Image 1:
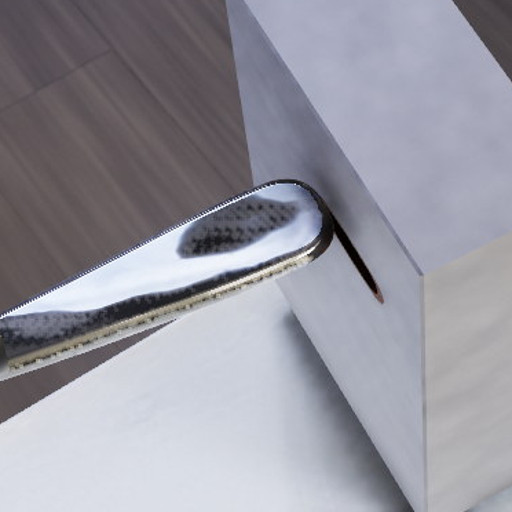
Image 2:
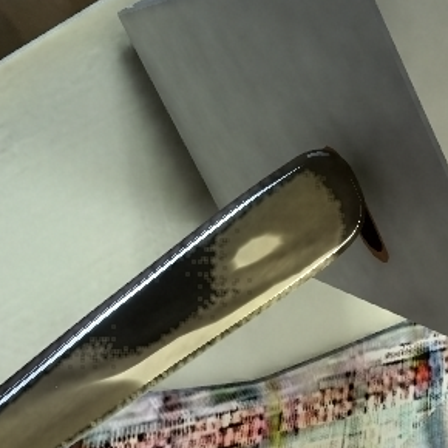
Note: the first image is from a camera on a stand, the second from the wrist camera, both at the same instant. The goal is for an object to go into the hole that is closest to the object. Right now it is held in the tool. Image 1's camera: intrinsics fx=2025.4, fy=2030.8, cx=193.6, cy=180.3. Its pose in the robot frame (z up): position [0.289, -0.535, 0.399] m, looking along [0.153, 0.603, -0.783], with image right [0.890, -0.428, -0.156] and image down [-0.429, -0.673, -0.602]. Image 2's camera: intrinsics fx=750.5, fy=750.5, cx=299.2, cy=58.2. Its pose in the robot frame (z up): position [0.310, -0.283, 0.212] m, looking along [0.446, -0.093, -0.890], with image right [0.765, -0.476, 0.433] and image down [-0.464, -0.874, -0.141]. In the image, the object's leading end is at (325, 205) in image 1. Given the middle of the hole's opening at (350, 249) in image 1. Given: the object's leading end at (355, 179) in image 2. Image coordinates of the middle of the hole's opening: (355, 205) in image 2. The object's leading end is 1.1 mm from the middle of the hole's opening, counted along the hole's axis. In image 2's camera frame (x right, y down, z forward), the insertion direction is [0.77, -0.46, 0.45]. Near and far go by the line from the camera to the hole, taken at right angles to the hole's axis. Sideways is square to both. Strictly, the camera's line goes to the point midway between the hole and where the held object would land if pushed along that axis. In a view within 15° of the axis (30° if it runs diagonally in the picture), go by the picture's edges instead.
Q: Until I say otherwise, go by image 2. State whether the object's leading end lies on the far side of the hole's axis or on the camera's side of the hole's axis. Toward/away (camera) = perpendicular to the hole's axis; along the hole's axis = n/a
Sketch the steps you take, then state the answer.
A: Image 2: leading end at (355, 179), hole at (355, 205)
Image 1: leading end at (325, 205), hole at (350, 249)
Let g be the gap along the axis, d the offset away from image 2's camera, and s the offset downward in image 2
s ≈ -3.7 mm
In image 2 it looks -2.7 mm out along the axis: 0.92 g + 0.4 d + 0.01 s = -2.7
In image 1 it looks -9.5 mm across the axis (down is positive): 0.78 d + 0.62 s = -9.5
Solving: g = 1.1 mm, d = -9.2 mm
So: camera's side
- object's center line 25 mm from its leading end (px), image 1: (205, 258)
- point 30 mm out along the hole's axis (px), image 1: (209, 319)
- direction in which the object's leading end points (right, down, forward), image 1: [0.90, -0.39, 0.18]
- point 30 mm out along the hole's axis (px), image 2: (226, 301)
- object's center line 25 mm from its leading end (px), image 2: (245, 260)
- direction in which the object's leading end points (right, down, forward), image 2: [0.75, -0.45, 0.49]
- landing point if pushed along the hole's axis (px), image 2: (359, 175)
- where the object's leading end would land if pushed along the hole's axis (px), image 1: (330, 202)
